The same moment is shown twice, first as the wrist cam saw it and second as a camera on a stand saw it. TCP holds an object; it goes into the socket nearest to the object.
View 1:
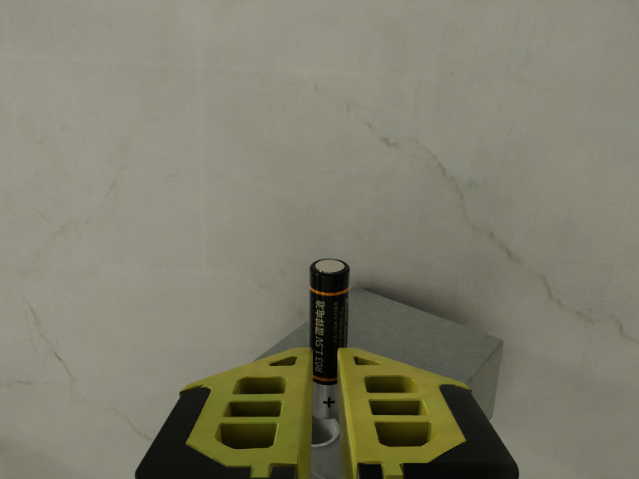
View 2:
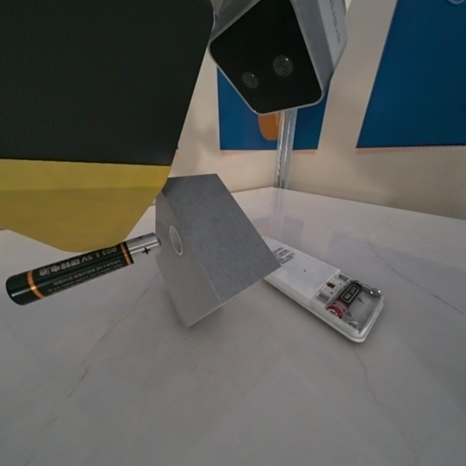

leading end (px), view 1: (326, 412)
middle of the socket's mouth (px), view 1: (313, 428)
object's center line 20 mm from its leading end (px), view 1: (327, 350)
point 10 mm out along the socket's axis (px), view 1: (314, 400)
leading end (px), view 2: (160, 241)
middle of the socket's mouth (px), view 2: (175, 240)
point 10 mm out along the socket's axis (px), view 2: (152, 247)
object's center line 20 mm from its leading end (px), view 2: (108, 259)
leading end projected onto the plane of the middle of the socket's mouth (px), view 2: (172, 238)
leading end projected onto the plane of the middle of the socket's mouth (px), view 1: (326, 428)
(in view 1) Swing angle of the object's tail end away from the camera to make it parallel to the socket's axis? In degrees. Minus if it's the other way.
-3
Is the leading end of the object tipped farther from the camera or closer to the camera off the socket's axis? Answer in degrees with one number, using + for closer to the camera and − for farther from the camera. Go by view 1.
3
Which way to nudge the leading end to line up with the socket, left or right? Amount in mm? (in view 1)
3 mm left
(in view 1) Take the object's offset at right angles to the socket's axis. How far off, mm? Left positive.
-3 mm
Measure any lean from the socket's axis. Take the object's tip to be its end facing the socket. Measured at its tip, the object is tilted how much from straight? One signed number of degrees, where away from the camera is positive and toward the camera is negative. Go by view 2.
-2°
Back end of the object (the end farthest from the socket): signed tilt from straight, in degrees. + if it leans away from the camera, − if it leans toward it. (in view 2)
2°
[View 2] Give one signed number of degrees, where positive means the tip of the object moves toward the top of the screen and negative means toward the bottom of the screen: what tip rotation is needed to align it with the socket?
-3
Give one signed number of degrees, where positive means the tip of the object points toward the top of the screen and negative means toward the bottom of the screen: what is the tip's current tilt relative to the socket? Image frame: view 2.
3
